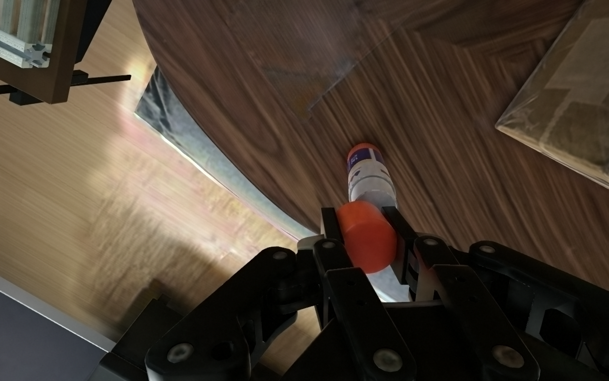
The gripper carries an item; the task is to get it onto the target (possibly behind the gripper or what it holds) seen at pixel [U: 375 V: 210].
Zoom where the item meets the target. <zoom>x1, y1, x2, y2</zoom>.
<zoom>260, 120, 420, 280</zoom>
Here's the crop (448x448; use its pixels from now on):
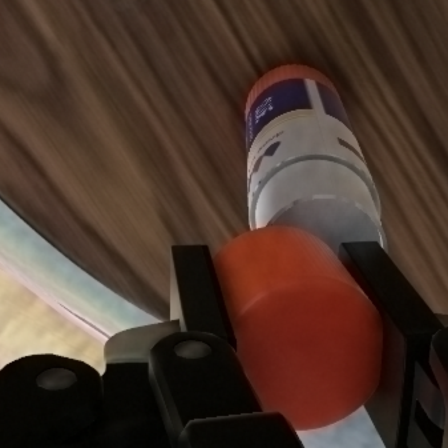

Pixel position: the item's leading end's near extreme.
[261, 226]

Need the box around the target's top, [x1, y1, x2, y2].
[257, 194, 387, 310]

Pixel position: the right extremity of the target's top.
[388, 245]

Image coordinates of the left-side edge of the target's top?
[258, 262]

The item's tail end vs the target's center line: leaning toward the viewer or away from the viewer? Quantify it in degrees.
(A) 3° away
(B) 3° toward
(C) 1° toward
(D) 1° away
B

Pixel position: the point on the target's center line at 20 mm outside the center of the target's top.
[332, 304]

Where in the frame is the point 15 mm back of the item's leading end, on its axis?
[291, 330]

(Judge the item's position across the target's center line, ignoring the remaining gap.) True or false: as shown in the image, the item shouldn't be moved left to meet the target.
True

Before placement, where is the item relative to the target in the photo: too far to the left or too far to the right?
It's too far to the left.

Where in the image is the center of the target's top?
[322, 253]

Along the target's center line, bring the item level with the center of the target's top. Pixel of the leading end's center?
[271, 277]

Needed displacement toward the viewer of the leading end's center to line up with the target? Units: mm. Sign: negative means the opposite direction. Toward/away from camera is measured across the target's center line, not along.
+3.5

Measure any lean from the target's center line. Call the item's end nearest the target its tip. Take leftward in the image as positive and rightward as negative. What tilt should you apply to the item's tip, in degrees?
-10°

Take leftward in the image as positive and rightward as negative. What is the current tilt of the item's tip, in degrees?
10°

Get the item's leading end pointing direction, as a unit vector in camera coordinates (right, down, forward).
[-0.05, -0.28, 0.96]

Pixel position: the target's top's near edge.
[314, 194]

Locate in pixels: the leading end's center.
[272, 295]

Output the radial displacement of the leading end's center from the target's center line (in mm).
10.6
